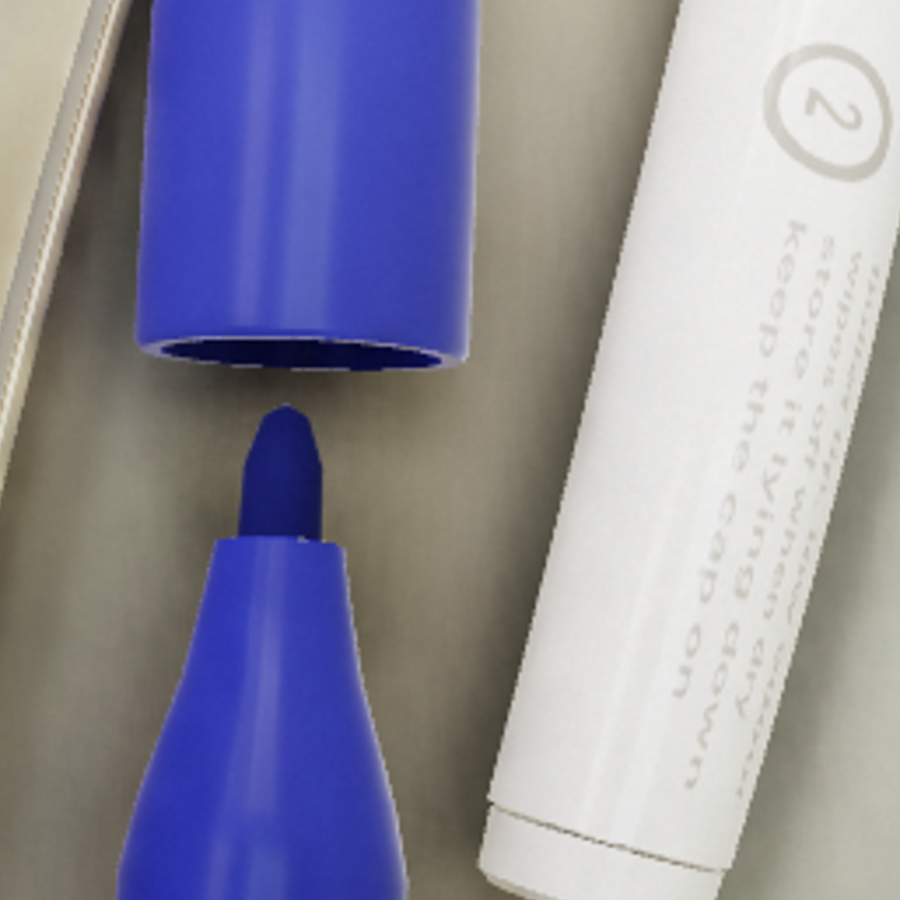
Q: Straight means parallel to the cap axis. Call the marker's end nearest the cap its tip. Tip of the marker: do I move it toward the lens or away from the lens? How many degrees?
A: Toward the lens, 7°
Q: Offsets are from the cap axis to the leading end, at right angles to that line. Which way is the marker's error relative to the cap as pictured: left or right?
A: Left
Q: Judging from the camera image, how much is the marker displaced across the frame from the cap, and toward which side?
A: 0.7 mm toward the left
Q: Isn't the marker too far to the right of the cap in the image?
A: No
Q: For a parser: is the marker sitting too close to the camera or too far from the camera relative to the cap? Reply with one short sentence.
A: It is too close to the camera.
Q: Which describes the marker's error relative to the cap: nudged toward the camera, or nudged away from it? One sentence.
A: It's nudged toward the camera.
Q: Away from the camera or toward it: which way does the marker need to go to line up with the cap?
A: away
